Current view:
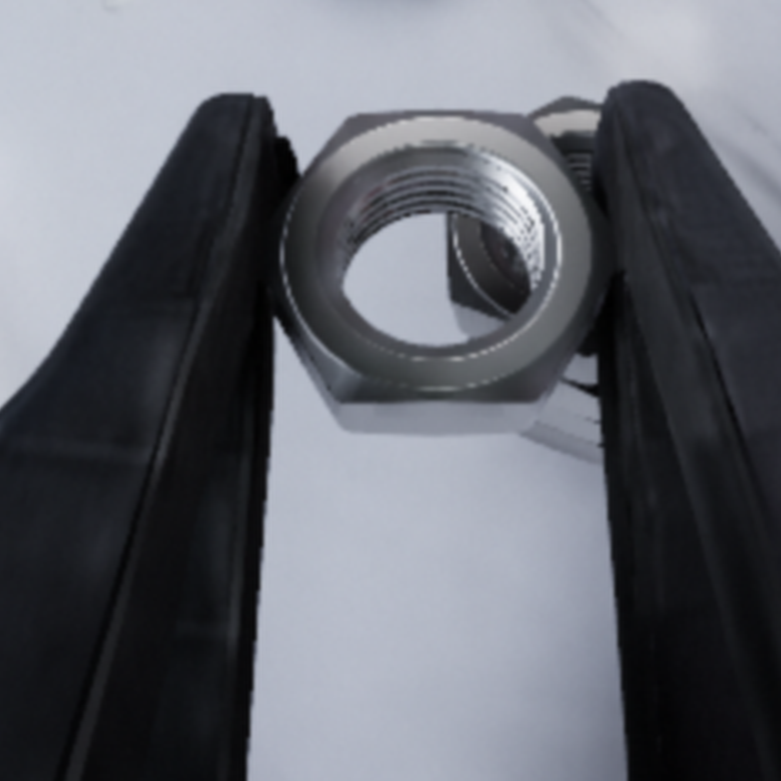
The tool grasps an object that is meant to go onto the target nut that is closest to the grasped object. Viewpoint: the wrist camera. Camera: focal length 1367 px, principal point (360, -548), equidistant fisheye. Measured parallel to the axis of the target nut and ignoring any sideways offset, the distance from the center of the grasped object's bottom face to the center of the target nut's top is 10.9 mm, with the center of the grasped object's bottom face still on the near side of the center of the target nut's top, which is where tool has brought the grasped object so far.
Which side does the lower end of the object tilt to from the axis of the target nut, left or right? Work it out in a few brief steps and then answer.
Lower end at (436, 299)
10 mm back along its center line: (438, 257)
If it were straight, that would be at (421, 254)
The difference has a component of 16.2 px right
At about 13.95 px/mm, that's 16.2 / 13.95 = 1.2 mm
Its rear end leans asin(1.2 / 10) = 7° that way, so its lower end points left
Final answer: Left
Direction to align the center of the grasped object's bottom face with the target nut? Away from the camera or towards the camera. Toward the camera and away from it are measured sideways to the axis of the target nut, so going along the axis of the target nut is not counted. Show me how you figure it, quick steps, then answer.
Lower end at (436, 299), target nut at (575, 213)
Gap along the axis ≈ 10.9 mm
Pushed straight on, it lands at (450, 340)
Its miss has a component of 102.3 px towards the camera
Scale that way ≈ 10.22 px/mm
Offset = 102.3 / 10.22 = 10.0 mm
Final answer: Away
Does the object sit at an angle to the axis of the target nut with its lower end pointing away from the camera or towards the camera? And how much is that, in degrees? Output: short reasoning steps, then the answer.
Lower end at (436, 299)
10 mm back along its center line: (438, 257)
If it were straight, that would be at (421, 254)
The difference has a component of 5.2 px towards the camera
At about 12.18 px/mm, that's 5.2 / 12.18 = 0.4 mm
Its rear end leans asin(0.4 / 10) = 2° that way, so its lower end points away from the camera
Final answer: Away, 2°
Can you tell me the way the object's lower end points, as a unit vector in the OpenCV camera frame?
[0.03, 0.81, 0.59]
